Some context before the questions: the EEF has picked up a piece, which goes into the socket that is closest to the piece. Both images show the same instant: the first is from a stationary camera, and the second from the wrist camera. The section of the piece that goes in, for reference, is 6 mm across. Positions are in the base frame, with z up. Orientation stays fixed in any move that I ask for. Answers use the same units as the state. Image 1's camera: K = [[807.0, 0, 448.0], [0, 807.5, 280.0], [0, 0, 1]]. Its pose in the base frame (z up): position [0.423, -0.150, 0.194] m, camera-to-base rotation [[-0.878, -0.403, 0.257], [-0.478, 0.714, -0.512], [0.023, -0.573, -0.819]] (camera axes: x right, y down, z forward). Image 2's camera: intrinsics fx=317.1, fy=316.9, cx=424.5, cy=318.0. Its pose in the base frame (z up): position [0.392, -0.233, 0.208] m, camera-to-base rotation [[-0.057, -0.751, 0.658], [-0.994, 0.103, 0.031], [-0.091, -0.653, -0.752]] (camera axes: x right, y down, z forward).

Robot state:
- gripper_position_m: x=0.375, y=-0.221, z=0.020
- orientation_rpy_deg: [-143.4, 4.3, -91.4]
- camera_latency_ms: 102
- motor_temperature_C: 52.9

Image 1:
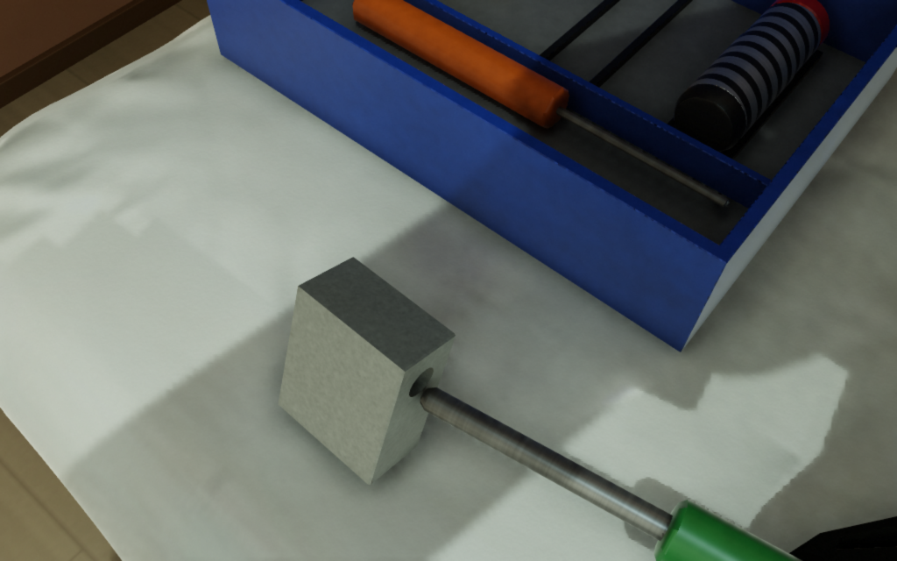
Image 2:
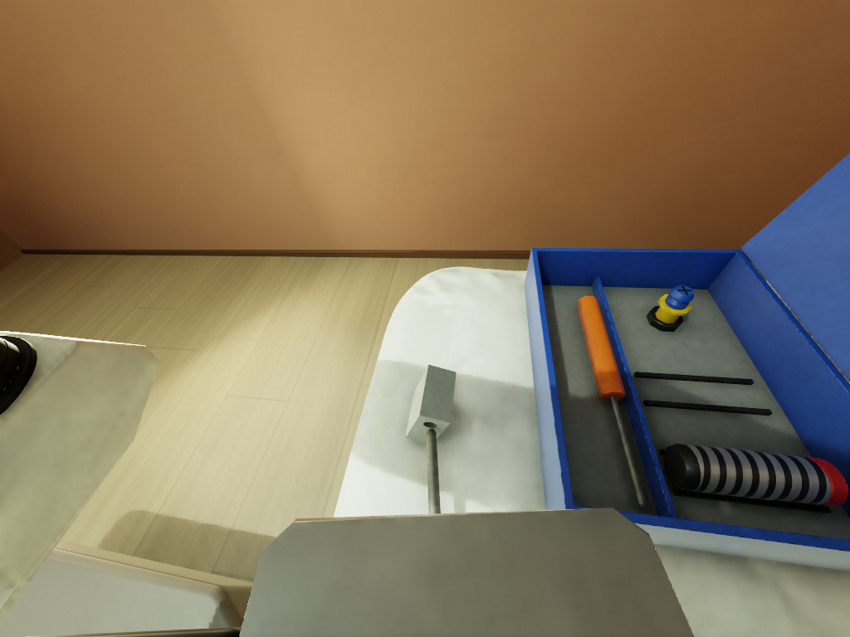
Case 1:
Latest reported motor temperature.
52.9 C
